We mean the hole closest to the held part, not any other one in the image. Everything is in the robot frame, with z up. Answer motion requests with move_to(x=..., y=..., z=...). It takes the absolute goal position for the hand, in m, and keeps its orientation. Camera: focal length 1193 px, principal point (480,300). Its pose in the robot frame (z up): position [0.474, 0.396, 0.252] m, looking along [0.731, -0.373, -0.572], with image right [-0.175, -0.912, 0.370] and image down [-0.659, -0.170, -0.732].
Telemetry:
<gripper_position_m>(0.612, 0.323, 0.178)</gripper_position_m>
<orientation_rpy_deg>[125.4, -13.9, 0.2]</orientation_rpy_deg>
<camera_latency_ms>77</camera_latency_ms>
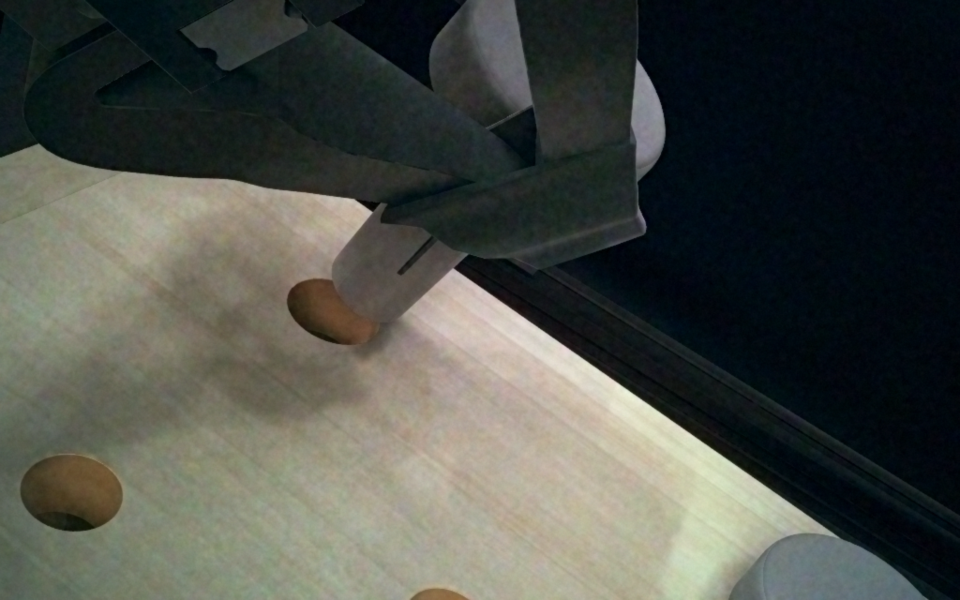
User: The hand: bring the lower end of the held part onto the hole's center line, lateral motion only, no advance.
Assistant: move_to(x=0.612, y=0.327, z=0.178)
